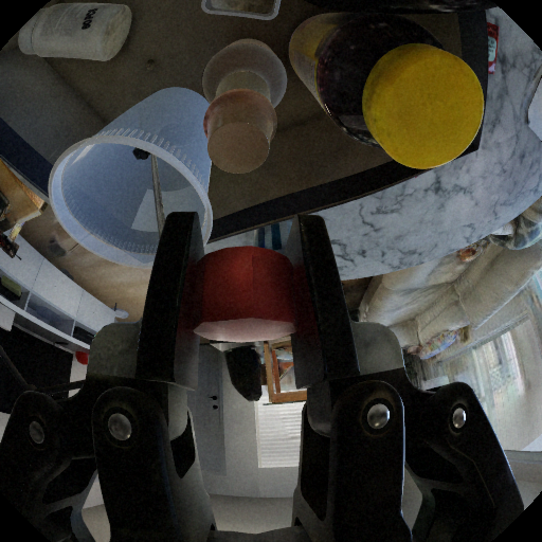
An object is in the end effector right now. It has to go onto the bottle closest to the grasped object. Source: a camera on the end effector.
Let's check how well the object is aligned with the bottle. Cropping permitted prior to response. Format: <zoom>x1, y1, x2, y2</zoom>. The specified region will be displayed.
<zoom>60, 10, 380, 330</zoom>
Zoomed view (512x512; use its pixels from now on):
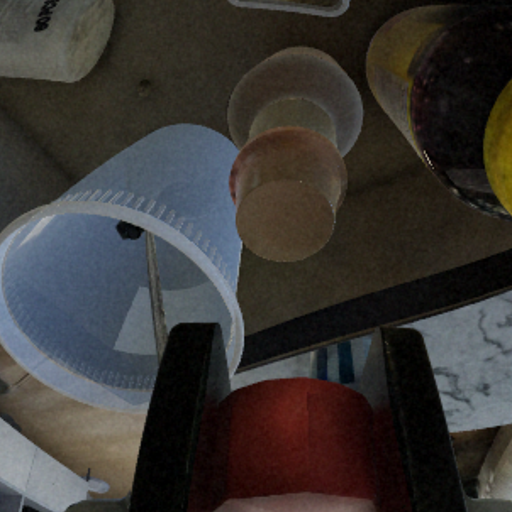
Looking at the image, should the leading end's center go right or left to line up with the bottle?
Left
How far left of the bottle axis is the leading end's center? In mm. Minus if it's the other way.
-2.6
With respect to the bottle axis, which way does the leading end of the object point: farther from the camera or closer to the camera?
Closer
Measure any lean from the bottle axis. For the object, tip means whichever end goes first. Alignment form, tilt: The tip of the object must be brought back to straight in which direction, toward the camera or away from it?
The tip must be brought back 5° away from the camera.
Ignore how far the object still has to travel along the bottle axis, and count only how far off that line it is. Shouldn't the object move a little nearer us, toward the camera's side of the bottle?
Yes
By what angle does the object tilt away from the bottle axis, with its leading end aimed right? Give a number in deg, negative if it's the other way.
0
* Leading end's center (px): [294, 421]
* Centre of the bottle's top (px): [284, 223]
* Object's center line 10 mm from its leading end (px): [295, 484]
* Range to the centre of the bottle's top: 7.3 cm
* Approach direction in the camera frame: [-0.06, -0.85, 0.53]
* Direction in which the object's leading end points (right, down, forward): [-0.06, -0.89, 0.45]
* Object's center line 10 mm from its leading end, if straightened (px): [294, 482]
